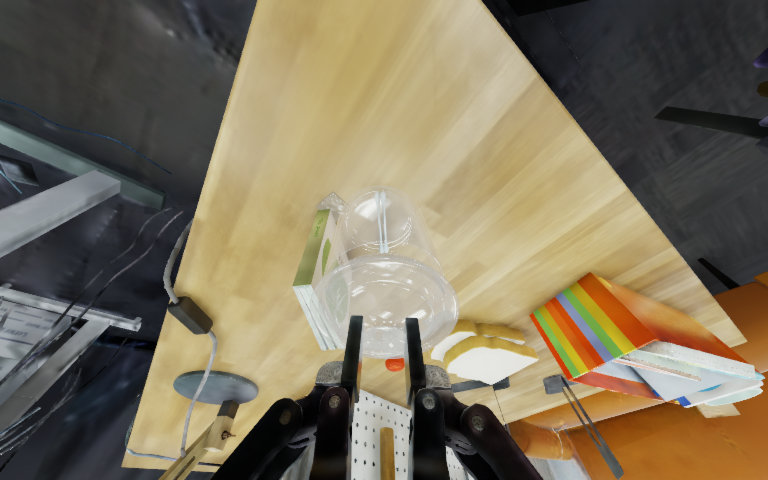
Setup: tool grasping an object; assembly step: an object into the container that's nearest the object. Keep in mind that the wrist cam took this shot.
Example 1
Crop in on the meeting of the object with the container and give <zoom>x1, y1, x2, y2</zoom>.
<zoom>250, 140, 500, 390</zoom>
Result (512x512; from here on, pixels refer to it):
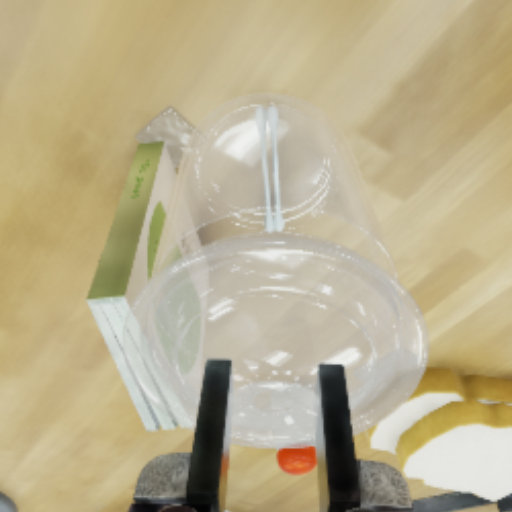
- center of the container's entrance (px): (275, 302)
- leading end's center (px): (275, 333)
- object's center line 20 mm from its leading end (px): (274, 385)
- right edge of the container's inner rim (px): (394, 295)
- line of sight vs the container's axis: 50°
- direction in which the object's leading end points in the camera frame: [0.02, -0.54, 0.84]
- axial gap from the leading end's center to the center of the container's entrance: 17.0 mm
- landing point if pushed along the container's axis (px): (273, 293)
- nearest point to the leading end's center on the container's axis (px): (277, 342)
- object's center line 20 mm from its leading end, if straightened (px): (278, 389)
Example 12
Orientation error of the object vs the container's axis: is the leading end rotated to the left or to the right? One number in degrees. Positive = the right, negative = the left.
3
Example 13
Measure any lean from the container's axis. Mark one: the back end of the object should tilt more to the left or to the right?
right
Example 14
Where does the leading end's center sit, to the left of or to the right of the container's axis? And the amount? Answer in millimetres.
0.5 mm left
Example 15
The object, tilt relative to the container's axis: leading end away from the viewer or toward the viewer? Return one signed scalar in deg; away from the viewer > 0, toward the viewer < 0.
6
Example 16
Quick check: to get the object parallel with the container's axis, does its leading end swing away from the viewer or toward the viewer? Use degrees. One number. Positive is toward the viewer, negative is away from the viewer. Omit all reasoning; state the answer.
6
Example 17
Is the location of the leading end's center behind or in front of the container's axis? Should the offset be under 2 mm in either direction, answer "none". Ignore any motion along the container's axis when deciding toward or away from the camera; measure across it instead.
in front
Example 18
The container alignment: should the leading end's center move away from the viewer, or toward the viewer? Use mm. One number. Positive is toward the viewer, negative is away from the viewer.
-4.8
